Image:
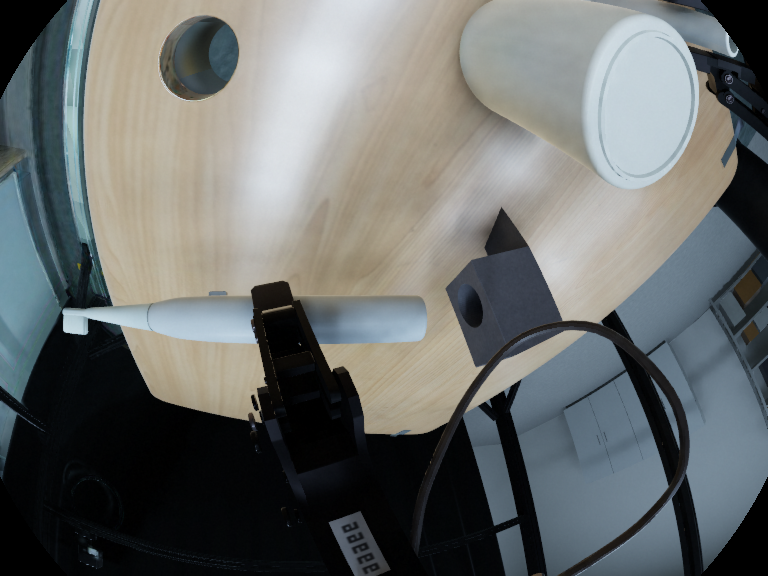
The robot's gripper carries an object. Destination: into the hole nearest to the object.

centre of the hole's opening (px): [469, 305]
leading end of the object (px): [420, 318]
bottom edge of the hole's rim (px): [476, 327]
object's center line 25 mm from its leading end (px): [373, 319]
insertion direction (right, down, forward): [0.94, -0.24, 0.26]
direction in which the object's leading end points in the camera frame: [0.98, 0.00, 0.22]
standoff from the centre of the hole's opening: 33.0 mm
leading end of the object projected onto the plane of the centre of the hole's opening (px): [471, 302]
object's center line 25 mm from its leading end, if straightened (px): [375, 331]
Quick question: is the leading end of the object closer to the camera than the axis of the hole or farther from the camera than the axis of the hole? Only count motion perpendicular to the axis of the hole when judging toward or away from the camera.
closer
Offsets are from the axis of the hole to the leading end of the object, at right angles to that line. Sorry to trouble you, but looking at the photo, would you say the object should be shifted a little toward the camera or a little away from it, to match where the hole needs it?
away
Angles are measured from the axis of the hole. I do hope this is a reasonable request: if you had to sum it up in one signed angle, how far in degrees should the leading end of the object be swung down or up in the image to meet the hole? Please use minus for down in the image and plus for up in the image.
+14°
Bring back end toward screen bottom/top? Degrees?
Toward screen bottom, 14°
